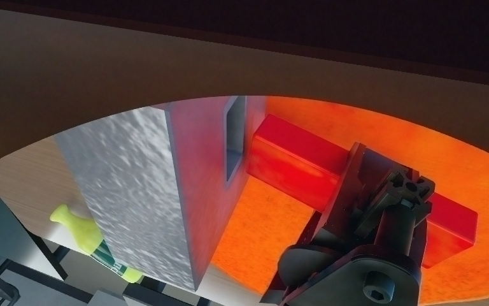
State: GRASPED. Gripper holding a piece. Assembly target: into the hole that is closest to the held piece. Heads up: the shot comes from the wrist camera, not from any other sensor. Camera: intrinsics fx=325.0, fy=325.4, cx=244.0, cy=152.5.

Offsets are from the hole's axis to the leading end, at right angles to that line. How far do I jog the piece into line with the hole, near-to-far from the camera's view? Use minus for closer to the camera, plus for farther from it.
-22.4 mm

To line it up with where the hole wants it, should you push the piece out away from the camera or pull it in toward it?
Pull in

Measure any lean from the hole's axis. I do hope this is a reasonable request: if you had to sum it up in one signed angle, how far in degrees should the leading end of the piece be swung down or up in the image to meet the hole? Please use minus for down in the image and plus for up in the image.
-12°

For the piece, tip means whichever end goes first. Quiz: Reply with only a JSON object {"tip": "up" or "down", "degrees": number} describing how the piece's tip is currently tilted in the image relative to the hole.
{"tip": "up", "degrees": 12}

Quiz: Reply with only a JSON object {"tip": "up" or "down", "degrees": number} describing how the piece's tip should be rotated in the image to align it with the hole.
{"tip": "down", "degrees": 12}

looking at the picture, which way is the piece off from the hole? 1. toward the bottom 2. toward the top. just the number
1

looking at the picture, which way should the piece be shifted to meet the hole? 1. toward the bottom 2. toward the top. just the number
2
